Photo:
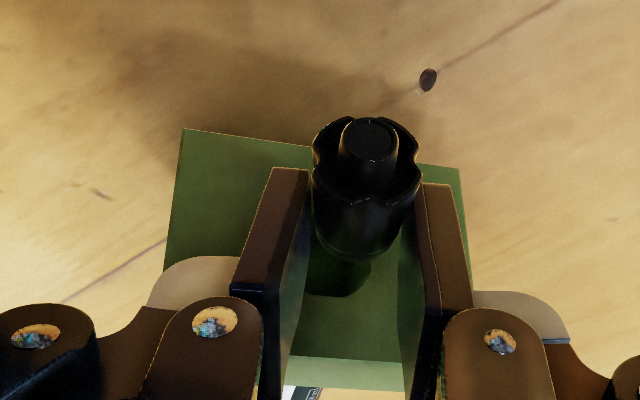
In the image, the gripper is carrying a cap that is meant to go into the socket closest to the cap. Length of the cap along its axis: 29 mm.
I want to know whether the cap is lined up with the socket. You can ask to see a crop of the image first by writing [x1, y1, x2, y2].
[220, 110, 510, 400]
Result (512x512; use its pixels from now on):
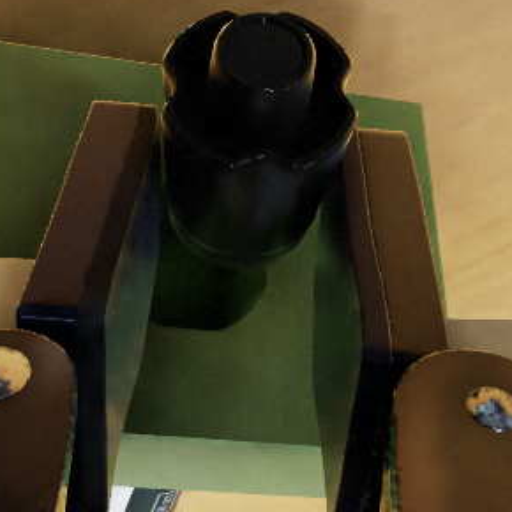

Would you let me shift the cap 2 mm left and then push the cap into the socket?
Not yet. Tilt the cap's back end 13° right and 3° down in the image, pivoting on its leading end. Then make that move, and push it straight in.

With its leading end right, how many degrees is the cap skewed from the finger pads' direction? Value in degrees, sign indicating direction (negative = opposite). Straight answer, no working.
-1

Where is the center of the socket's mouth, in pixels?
(188, 250)

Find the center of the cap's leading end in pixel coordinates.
(239, 207)

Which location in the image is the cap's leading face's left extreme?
(168, 206)

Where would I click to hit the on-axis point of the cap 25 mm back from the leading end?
(261, 74)

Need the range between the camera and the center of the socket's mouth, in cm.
12.9 cm

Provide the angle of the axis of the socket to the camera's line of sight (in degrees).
27°

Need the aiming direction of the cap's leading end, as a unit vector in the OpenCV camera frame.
[-0.03, 0.52, 0.85]

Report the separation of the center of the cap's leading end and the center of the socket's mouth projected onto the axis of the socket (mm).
14 mm

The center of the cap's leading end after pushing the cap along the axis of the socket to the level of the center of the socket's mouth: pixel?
(205, 253)

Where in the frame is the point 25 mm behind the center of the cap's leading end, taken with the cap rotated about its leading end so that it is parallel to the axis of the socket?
(322, 91)

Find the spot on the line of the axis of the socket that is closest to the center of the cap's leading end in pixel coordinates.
(220, 203)
